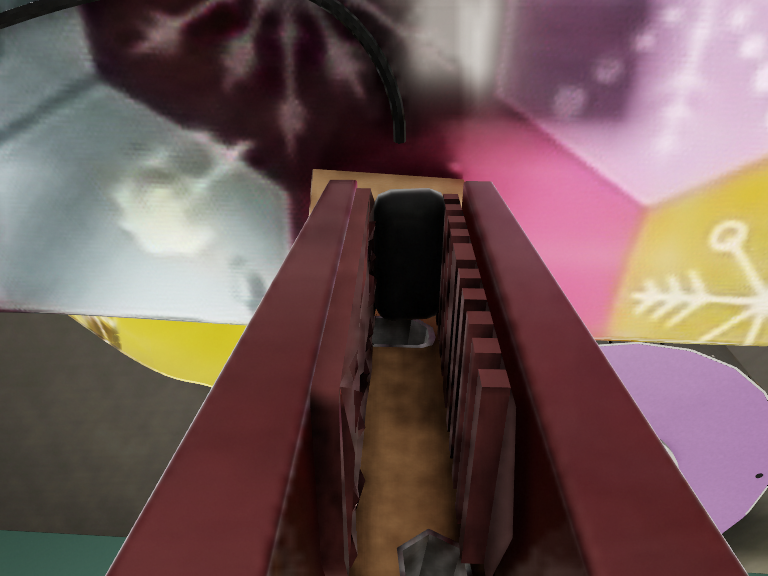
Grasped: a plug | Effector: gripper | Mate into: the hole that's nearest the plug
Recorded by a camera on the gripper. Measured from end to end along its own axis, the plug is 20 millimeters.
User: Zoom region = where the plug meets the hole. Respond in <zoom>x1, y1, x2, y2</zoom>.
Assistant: <zoom>320, 180, 530, 390</zoom>
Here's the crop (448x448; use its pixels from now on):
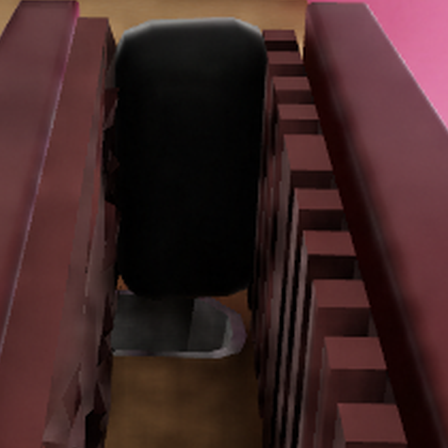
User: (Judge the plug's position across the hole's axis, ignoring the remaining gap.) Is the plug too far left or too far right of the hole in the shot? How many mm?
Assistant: Right, 1.7 mm
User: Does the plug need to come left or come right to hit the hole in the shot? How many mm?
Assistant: Left, 1.7 mm
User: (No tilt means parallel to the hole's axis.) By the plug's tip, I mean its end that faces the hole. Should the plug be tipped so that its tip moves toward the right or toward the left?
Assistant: Its tip should move toward the left.
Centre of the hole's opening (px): (157, 322)
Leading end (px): (186, 287)
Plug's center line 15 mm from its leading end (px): (191, 94)
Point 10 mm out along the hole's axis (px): (174, 203)
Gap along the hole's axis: 3.2 mm
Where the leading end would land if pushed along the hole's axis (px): (180, 323)
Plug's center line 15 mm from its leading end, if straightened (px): (215, 95)
